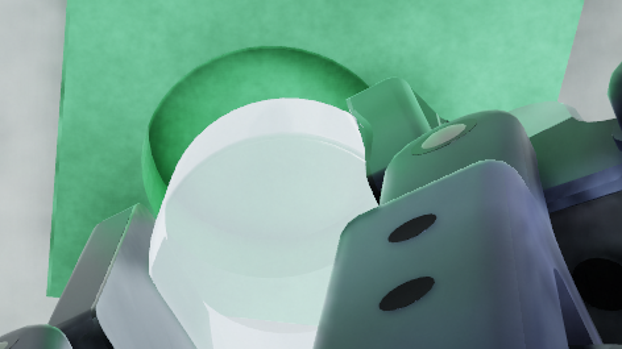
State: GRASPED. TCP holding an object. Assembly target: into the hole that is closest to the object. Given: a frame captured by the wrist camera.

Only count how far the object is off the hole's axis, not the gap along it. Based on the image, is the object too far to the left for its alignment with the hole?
No
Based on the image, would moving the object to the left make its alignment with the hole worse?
No
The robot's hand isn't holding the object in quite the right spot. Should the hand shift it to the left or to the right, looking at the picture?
It should shift it to the left.
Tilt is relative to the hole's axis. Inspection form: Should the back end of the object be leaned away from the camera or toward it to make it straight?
The back end should be leaned 11° away from the camera.
